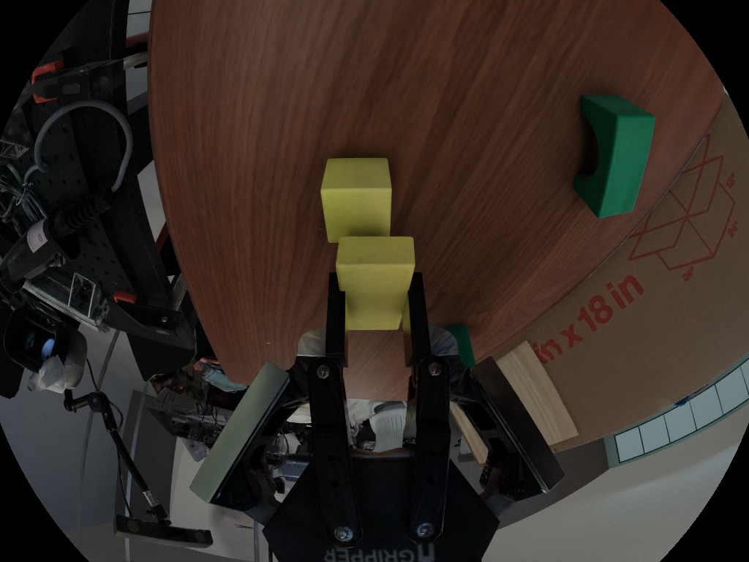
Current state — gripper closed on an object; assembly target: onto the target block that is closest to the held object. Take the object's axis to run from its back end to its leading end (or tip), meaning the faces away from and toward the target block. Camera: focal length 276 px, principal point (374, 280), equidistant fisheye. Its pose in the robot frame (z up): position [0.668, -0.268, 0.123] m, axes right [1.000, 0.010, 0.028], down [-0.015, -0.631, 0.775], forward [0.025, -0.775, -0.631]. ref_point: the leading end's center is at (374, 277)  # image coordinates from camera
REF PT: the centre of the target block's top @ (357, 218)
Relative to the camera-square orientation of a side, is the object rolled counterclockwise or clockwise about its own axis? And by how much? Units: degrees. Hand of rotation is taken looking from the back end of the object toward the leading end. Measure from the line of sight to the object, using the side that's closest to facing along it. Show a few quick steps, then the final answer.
Across its leading end, its midline runs from (344, 277) to (404, 277)
Square to the camera, that would run from (344, 278) to (404, 276)
So it's rolled about 2° clockwise
Final answer: 2 deg clockwise

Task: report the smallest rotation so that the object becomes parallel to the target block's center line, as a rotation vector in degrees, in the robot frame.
[-7, 0, 0]

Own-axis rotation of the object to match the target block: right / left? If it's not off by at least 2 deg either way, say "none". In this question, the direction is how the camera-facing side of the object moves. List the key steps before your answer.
Across its leading end, its midline runs from (344, 277) to (404, 277)
Matched to the target block, that would run from (344, 277) to (404, 277)
So it's rolled about 0°
Final answer: none

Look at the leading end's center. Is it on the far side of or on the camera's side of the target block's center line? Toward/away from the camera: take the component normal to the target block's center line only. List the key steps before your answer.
Leading end at (374, 277), target block at (357, 218)
Gap along the axis ≈ 9.0 mm
Pushed straight on, it lands at (374, 263)
Its miss has a component of 45.2 px away from the camera
Scale that way ≈ 1.6 px/mm
Offset = 45.2 / 1.6 = 28.2 mm
Final answer: far side

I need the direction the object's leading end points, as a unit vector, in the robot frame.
[0.01, 0.12, -0.99]

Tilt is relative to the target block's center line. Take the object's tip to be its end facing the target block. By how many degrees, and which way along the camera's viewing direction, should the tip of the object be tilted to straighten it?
7° away from the camera

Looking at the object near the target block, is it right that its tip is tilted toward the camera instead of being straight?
Yes

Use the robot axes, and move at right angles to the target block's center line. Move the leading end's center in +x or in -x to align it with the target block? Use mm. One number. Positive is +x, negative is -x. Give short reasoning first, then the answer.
Move right ≈ -7.3 mm, along [1.00, 0.00, 0.00]
Move away from the camera ≈ -28.2 mm, along [0.00, -1.00, 0.00]
x: -7.3 × 1.0 + -28.2 × 0.0 = -7.3 mm
Final answer: -7.3

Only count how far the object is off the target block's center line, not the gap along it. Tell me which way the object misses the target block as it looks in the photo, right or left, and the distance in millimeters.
Right, 7.3 millimeters

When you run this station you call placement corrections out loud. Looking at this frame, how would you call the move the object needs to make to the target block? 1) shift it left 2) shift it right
1

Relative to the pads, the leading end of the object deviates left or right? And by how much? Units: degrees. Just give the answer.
0 deg

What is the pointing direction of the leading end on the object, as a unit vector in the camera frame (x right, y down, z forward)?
[-0.02, -0.85, 0.53]
